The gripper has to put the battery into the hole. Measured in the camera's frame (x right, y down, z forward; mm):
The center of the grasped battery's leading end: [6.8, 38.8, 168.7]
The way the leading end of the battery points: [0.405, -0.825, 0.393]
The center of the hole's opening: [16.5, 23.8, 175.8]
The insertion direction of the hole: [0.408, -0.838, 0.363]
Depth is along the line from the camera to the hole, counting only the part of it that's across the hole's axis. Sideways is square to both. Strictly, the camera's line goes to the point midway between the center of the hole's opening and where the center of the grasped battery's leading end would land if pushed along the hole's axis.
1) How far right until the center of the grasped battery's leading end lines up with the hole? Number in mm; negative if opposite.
2.1
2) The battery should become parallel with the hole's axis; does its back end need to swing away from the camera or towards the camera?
Away
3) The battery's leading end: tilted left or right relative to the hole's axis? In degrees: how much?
0°
